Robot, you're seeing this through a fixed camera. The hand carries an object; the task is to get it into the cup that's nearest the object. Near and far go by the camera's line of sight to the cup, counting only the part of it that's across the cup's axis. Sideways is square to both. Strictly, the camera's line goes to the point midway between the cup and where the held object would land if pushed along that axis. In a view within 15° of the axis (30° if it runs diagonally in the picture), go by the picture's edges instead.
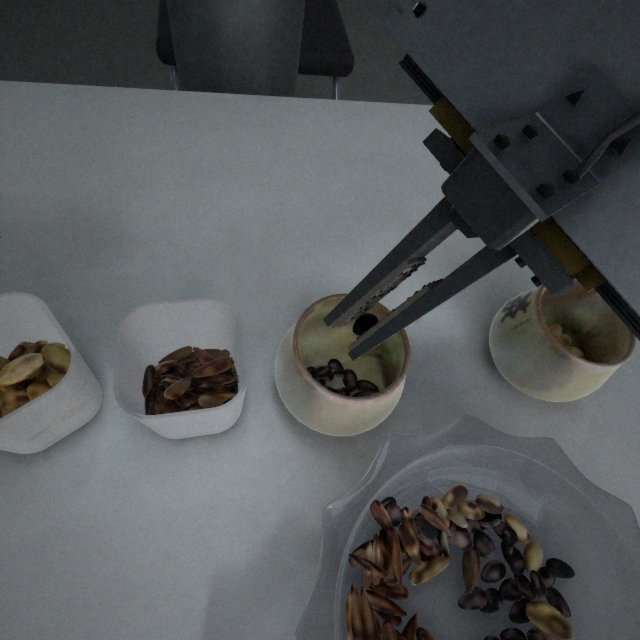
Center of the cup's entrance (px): (353, 343)
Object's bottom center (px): (364, 325)
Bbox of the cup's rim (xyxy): [298, 296, 406, 397]
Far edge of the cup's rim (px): (374, 303)
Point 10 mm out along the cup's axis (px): (357, 335)
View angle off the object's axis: 26.6°
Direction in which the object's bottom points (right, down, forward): [-0.16, 0.38, 0.91]
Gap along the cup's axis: 25.7 mm
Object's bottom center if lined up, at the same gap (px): (364, 321)
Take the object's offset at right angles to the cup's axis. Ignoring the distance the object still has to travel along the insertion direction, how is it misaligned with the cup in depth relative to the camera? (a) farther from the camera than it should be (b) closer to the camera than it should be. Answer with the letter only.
b
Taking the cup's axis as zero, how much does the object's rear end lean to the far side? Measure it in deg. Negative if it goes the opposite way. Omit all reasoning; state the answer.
-5.0
